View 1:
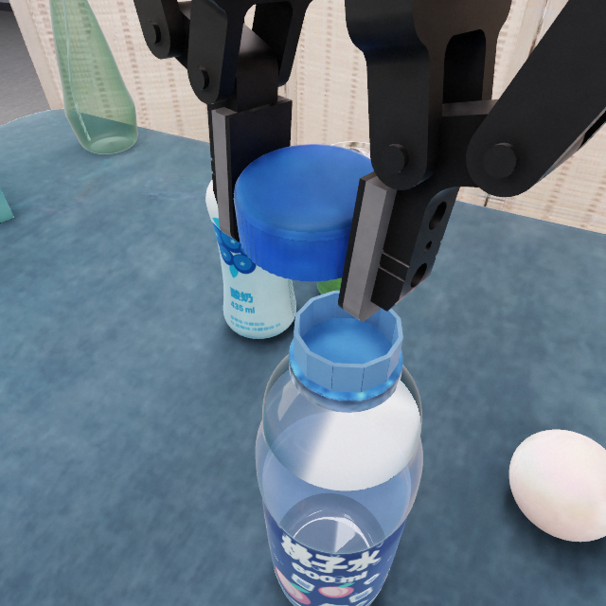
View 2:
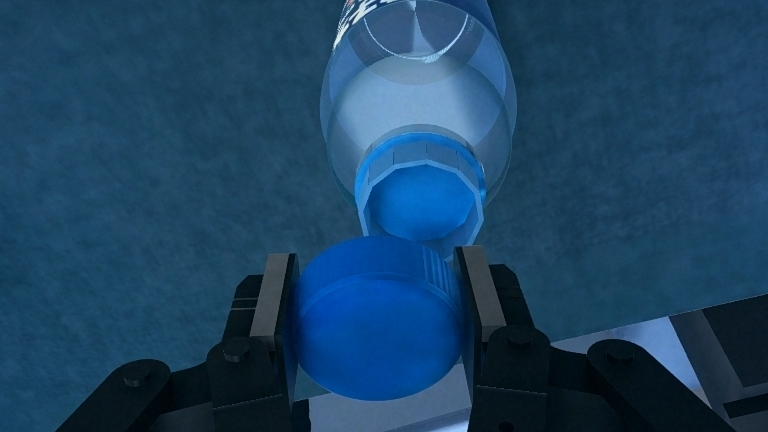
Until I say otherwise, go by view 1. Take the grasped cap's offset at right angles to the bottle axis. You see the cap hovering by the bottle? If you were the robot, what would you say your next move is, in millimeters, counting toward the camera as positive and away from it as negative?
+3.5 mm
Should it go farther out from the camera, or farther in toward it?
Farther in toward the camera, 3.5 mm.
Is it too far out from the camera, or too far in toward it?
Too far out from the camera, 3.5 mm.
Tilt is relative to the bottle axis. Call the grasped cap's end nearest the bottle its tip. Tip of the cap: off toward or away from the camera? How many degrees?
Away, 6°
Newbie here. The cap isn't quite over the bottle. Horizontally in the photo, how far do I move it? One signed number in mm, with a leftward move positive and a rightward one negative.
-11.6 mm
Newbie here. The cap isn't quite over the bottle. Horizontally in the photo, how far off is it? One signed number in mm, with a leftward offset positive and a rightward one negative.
+11.6 mm
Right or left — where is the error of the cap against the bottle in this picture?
Left
